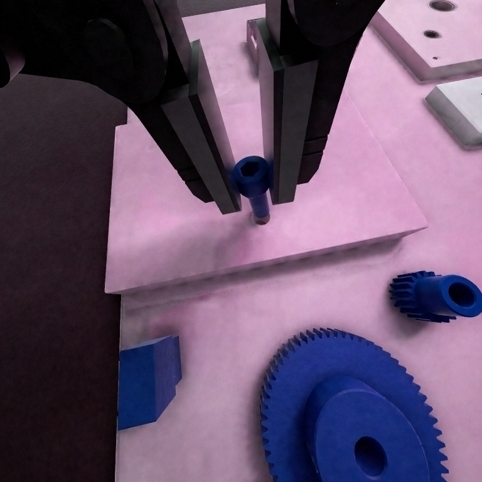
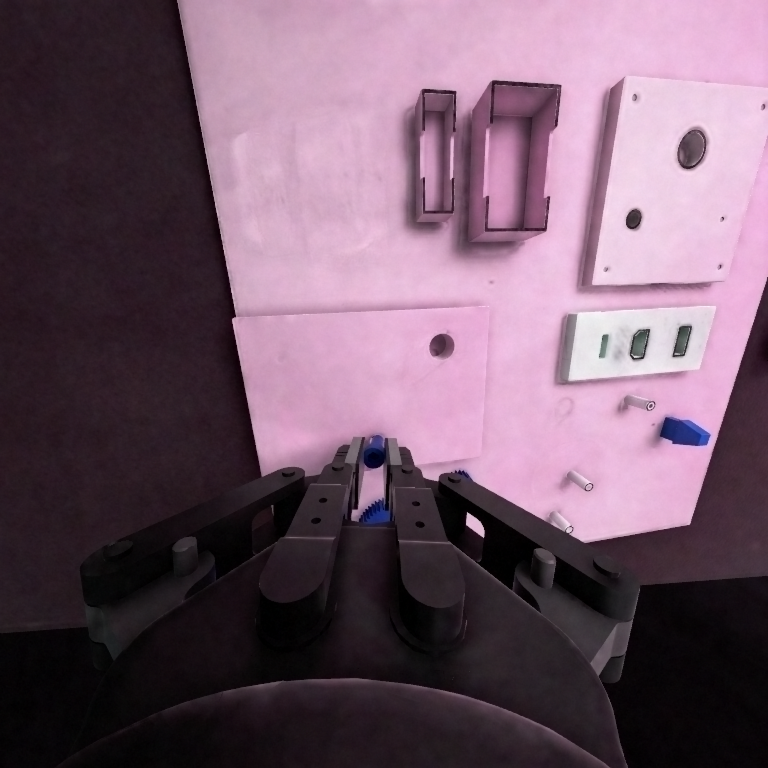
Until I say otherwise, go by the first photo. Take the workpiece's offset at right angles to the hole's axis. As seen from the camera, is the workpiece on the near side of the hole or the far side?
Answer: far

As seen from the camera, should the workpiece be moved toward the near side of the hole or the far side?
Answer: near

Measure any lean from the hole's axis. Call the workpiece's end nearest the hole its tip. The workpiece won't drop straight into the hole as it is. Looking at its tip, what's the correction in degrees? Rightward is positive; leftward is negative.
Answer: -13°

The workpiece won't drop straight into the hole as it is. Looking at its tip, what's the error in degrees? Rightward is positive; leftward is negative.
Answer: +13°

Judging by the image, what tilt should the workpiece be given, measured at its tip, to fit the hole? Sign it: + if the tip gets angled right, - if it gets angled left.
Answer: -13°
